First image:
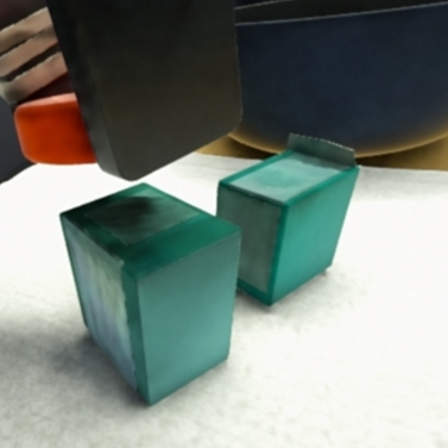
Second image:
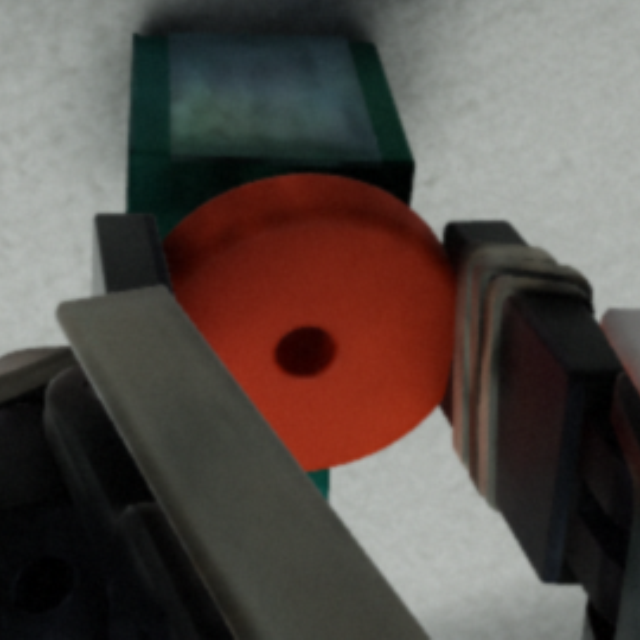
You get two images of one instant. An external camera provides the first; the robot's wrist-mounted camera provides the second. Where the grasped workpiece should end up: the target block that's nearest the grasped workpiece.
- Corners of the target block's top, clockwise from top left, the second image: (130, 151), (416, 161), (395, 343), (125, 330)
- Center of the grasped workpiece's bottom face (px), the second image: (290, 302)
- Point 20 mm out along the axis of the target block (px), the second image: (276, 340)
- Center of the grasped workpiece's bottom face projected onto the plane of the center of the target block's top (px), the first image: (125, 217)
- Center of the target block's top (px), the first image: (139, 216)
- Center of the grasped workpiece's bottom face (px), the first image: (117, 143)
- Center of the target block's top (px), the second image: (265, 249)
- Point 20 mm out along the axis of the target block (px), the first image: (131, 120)
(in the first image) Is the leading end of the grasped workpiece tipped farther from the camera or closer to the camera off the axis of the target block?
Closer
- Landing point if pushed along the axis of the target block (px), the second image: (280, 232)
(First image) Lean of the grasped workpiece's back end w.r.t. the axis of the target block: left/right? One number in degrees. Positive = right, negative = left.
-1
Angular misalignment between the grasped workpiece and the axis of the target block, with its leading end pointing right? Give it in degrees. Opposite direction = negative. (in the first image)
1
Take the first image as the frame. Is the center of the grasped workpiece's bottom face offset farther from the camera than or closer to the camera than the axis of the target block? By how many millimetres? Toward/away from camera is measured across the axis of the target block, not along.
Farther, 0.1 mm
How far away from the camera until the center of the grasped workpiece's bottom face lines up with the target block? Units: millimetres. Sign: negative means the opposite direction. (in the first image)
-0.1
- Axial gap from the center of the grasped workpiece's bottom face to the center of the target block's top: 16.1 mm
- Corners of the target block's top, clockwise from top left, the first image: (54, 209), (143, 177), (243, 223), (133, 275)
